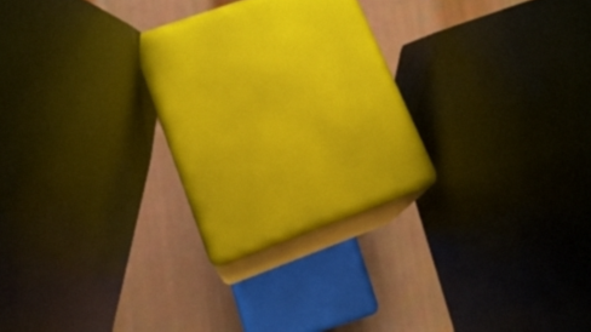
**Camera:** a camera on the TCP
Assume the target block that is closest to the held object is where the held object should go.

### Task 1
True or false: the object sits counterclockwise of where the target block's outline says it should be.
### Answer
True.

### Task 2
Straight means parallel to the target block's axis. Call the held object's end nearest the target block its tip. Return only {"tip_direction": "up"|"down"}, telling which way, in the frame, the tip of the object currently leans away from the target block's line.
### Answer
{"tip_direction": "down"}

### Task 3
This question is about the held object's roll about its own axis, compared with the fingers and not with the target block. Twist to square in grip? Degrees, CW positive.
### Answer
+21°
